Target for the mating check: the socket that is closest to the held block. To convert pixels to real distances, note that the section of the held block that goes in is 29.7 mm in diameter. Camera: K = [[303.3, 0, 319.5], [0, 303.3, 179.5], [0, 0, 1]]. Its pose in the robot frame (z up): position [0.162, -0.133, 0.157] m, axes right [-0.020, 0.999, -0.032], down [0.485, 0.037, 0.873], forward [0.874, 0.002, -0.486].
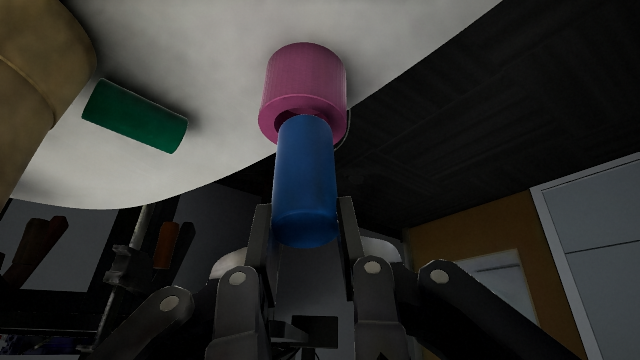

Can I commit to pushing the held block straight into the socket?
No. Swing the held block's rear end 3° left and 13° away from the camera, pivoting on its leading end. Move the held block 2.1 mm left and 10.1 mm away from the camera. Then guide it straight in.
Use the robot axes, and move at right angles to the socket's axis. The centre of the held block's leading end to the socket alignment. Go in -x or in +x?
+x
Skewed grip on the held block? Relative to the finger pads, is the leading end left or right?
Right
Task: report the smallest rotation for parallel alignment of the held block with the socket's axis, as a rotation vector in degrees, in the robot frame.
[4, 13, 0]
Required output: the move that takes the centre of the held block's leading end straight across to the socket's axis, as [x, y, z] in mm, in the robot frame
[9.9, -2.8, 0.0]
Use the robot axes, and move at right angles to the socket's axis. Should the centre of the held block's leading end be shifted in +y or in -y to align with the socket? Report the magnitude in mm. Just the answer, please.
-y, 2.8 mm
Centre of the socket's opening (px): (302, 127)
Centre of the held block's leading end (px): (305, 135)
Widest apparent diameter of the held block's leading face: 54 px
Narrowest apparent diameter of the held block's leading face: 41 px
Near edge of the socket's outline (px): (303, 107)
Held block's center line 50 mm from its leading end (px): (306, 210)
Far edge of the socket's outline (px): (301, 143)
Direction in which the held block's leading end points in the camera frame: [-0.04, -0.75, 0.66]
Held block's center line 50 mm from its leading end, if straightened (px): (299, 221)
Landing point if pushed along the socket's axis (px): (306, 116)
